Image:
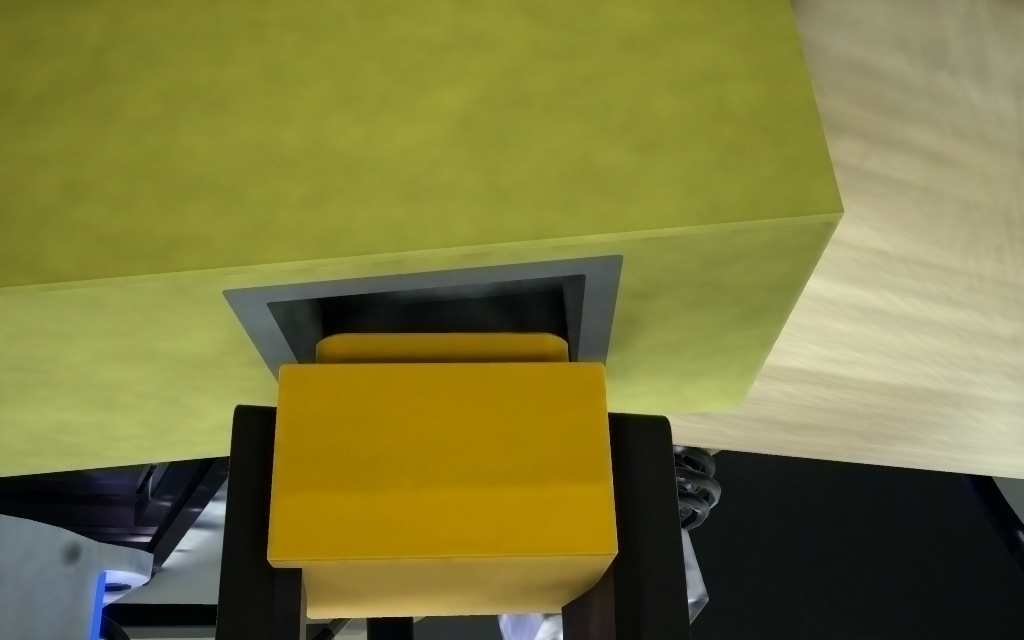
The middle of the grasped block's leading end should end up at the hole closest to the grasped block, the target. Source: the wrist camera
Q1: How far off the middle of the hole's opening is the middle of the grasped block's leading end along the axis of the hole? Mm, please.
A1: 4 mm
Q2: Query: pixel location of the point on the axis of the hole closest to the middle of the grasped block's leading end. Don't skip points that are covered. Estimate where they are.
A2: (441, 379)
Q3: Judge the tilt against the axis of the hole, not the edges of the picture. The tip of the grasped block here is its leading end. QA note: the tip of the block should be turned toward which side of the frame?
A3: Left
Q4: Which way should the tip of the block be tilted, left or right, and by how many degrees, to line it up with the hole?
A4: Left, 3.4 degrees
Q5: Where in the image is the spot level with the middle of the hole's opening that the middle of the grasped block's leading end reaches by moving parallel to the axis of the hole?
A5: (441, 349)
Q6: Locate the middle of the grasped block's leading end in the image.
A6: (443, 379)
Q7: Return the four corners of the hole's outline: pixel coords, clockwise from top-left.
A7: (265, 302), (586, 273), (574, 387), (324, 410)
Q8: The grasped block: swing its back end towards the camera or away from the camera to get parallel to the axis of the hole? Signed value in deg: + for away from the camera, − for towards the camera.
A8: 0.2
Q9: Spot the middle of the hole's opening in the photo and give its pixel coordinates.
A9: (439, 350)
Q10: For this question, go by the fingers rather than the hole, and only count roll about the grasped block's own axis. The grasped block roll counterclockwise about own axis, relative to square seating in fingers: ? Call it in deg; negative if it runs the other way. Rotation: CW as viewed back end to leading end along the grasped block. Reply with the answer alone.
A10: 6.7
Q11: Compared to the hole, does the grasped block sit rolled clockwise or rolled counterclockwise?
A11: Clockwise
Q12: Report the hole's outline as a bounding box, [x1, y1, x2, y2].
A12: [265, 273, 586, 410]
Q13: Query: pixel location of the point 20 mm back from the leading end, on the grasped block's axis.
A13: (443, 554)
